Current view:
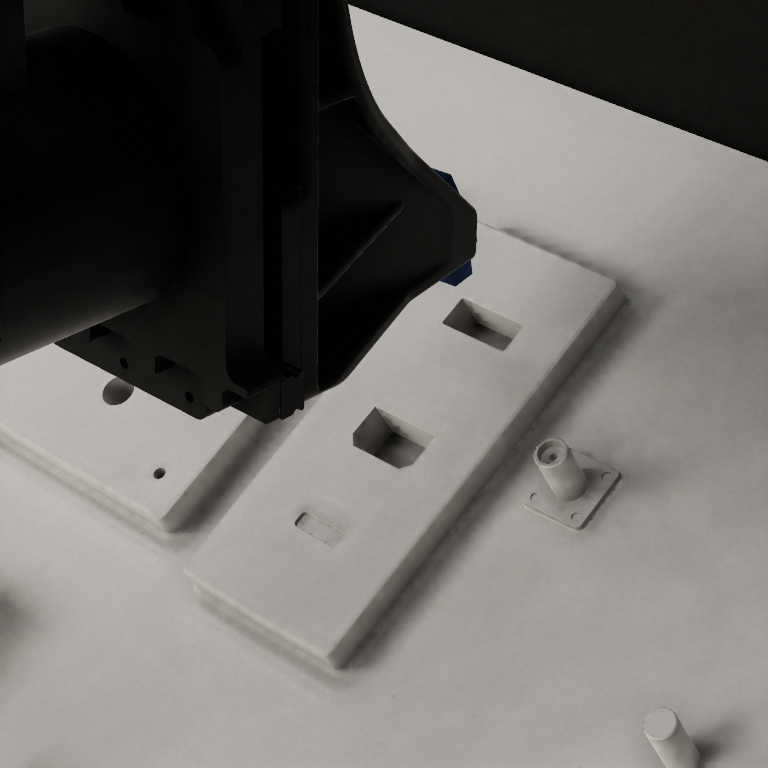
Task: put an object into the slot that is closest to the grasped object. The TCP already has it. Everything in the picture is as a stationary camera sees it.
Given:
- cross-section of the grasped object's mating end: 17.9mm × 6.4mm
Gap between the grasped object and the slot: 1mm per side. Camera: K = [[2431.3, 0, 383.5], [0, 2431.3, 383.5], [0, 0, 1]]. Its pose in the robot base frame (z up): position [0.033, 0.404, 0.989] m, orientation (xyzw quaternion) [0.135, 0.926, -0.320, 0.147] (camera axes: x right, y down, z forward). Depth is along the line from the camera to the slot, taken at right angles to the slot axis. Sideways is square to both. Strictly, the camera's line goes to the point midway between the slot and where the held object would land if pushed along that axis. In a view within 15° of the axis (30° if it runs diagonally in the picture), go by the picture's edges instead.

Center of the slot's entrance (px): [482, 324]
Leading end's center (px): [435, 269]
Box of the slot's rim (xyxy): [441, 297, 523, 351]
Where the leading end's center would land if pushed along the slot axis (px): [477, 342]

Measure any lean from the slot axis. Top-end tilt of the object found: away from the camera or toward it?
The top end is tilted 11.4° away from the camera.

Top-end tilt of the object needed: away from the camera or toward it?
The top end needs tilting 11.4° toward the camera.

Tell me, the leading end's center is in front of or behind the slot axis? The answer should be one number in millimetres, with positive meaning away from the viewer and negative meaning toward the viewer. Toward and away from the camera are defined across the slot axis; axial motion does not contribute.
-4

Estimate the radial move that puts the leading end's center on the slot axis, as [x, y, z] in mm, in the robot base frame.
[-2.2, -5.0, 0.0]

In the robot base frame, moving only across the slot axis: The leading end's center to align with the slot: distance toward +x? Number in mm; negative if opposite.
-2

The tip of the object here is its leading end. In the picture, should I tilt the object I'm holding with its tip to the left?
No

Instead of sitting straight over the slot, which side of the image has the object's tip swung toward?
Left

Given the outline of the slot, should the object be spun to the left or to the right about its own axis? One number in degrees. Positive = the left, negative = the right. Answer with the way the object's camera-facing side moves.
3.5

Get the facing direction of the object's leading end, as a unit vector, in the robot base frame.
[0.27, 0.25, -0.93]
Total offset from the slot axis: 5 mm
